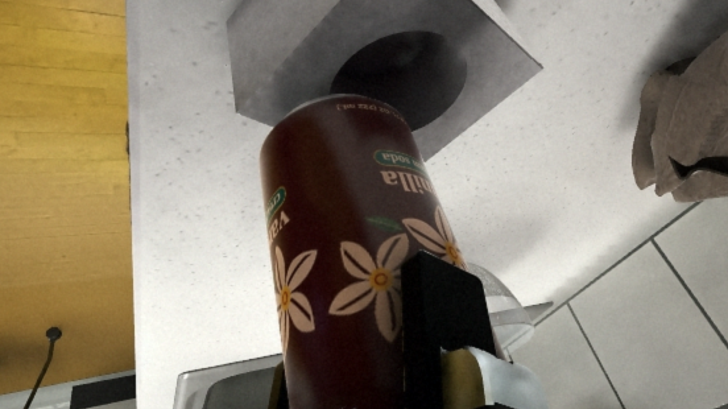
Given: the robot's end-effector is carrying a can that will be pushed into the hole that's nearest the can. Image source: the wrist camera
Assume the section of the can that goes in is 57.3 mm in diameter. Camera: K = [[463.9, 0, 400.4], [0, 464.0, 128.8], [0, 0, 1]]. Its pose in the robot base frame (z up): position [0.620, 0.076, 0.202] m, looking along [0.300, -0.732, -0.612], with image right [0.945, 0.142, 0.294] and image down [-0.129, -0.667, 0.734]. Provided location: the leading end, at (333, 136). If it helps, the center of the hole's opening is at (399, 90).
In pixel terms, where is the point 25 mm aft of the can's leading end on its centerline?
(347, 188)
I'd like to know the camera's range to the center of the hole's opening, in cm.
18.8 cm
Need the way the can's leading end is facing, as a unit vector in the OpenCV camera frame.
[-0.29, -0.73, 0.62]
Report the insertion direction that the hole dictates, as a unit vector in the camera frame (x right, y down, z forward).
[-0.29, -0.73, 0.61]
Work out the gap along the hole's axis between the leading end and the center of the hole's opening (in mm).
11.3
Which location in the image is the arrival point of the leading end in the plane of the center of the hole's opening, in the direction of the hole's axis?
(327, 115)
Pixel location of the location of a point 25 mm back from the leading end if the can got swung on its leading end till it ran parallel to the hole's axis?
(347, 189)
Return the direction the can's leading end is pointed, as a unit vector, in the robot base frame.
[0.01, -0.01, -1.00]
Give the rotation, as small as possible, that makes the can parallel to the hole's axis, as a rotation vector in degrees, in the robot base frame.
[1, 0, 0]
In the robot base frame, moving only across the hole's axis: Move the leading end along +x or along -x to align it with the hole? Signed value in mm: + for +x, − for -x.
29.3
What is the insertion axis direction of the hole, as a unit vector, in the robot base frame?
[0.00, 0.00, -1.00]
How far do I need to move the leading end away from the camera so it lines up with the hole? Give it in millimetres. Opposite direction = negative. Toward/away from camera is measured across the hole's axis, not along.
-0.3
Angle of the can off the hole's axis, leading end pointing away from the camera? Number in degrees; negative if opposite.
1
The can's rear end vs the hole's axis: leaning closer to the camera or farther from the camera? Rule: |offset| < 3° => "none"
none
